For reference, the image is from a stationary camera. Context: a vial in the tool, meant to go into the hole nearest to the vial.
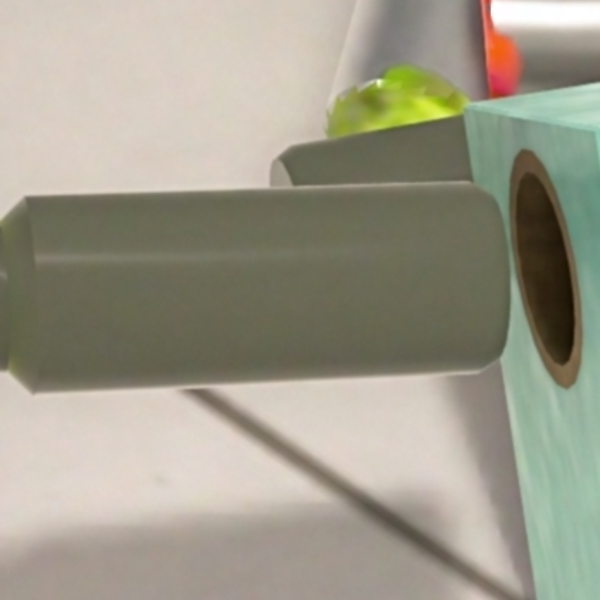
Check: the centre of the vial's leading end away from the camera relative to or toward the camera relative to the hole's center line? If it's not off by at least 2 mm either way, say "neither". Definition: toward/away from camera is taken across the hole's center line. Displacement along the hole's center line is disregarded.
neither
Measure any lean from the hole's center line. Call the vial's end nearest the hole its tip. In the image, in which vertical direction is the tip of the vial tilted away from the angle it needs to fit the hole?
Down
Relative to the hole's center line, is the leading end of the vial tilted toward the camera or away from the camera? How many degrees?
0 degrees
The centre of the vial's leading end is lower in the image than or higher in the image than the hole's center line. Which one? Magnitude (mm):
higher, 0.2 mm
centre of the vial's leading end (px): (491, 276)
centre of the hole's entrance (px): (544, 269)
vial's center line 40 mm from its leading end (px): (98, 293)
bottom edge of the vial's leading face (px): (496, 369)
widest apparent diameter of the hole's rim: 198 px
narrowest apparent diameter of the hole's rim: 49 px
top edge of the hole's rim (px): (526, 171)
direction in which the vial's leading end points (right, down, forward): [0.94, -0.05, 0.34]
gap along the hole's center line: 5.8 mm
